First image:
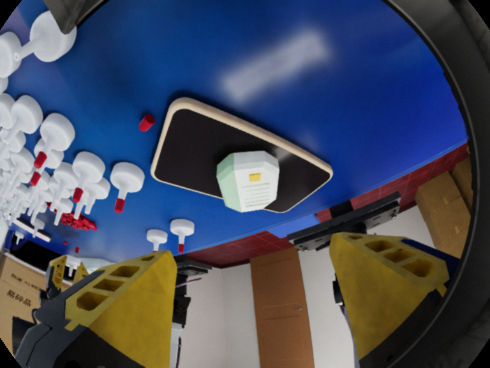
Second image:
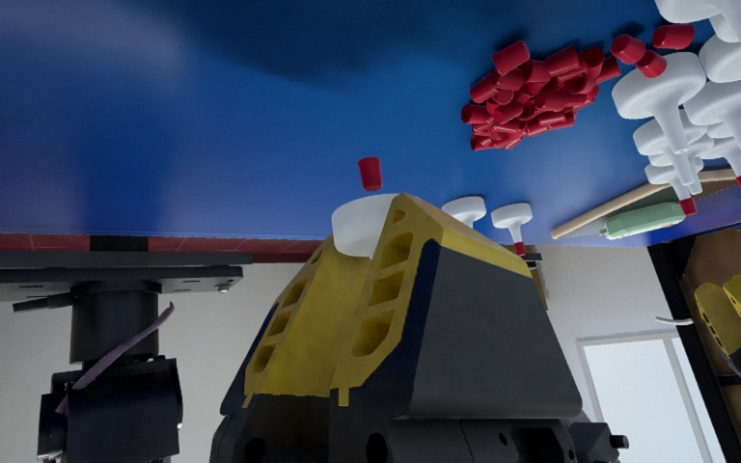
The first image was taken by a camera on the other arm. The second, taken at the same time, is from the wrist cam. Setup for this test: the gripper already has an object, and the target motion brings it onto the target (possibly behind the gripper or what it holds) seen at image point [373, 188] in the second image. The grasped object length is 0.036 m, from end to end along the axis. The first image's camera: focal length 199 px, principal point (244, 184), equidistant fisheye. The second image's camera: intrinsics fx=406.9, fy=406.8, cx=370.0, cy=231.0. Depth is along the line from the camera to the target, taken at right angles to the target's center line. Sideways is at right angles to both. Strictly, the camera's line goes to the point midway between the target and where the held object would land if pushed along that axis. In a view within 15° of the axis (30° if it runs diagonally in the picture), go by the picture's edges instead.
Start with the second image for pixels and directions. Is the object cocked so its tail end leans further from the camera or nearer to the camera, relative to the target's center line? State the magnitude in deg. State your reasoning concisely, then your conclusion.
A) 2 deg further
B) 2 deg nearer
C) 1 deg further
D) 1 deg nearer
Leading end at (378, 212)
10 mm back along its center line: (382, 240)
If it were straight, that would be at (382, 240)
The difference has a component of 0.2 px nearer to the camera
At about 0.73 px/mm, that's 0.2 / 0.73 = 0.3 mm
Its tail end leans asin(0.3 / 10) = 2° that way, so its leading end points further from the camera
Answer: B

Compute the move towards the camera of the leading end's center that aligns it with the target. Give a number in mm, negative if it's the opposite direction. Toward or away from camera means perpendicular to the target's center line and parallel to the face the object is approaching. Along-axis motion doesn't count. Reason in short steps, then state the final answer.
The second image: leading end at (378, 212), target at (373, 188)
The first image: leading end at (73, 257), target at (76, 252)
Let g be the gap along the axis, d the offset away from the second image's camera, and s the offset to the right in the second image
s ≈ 0.4 mm
In the second image it looks 8.3 mm out along the axis: 0.93 g + 0.37 d = 8.3
In the first image it looks -4.1 mm across the axis (right is positive): 0.88 d - 0.47 s = -4.1
Solving: g = 10.7 mm, d = -4.4 mm
Answer: -4.4

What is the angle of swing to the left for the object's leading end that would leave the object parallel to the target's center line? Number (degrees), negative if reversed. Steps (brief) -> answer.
Leading end at (378, 212)
10 mm back along its center line: (382, 240)
If it were straight, that would be at (382, 240)
The difference has a component of 0.4 px to the left
At about 2.99 px/mm, that's 0.4 / 2.99 = 0.1 mm
Its tail end leans asin(0.1 / 10) = 1° that way, so its leading end points to the right
Answer: 1
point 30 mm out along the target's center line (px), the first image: (73, 268)
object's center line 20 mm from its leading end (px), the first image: (71, 268)
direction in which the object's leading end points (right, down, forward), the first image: [-0.05, -0.82, 0.58]
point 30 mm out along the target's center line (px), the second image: (386, 270)
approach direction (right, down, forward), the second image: [-0.15, -0.95, 0.27]
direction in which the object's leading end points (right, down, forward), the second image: [-0.13, -0.95, 0.30]
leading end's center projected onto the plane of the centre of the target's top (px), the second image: (373, 183)
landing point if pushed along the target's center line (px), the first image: (74, 252)
